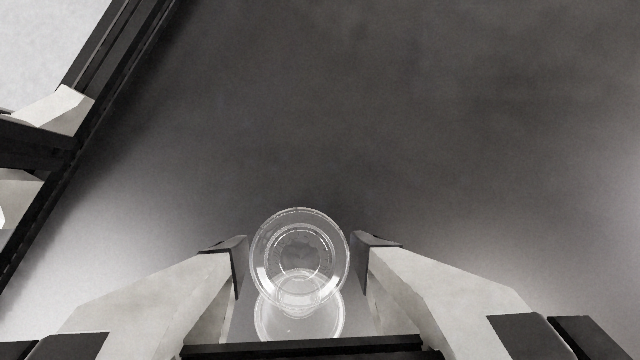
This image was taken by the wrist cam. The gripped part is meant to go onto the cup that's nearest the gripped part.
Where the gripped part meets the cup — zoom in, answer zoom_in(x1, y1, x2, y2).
zoom_in(110, 20, 450, 360)
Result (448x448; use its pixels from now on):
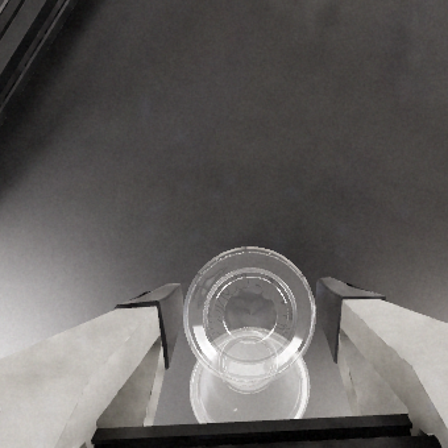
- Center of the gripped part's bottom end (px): (250, 314)
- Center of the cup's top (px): (250, 389)
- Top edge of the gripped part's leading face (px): (250, 246)
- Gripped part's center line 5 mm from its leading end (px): (250, 314)
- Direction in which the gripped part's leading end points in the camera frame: [-0.06, 0.18, 0.98]
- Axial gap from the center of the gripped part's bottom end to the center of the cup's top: 4.5 mm
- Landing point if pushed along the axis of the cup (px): (249, 311)

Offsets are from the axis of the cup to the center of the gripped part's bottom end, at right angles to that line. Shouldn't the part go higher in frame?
No

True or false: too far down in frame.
False

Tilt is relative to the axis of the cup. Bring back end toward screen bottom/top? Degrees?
Toward screen bottom, 8°
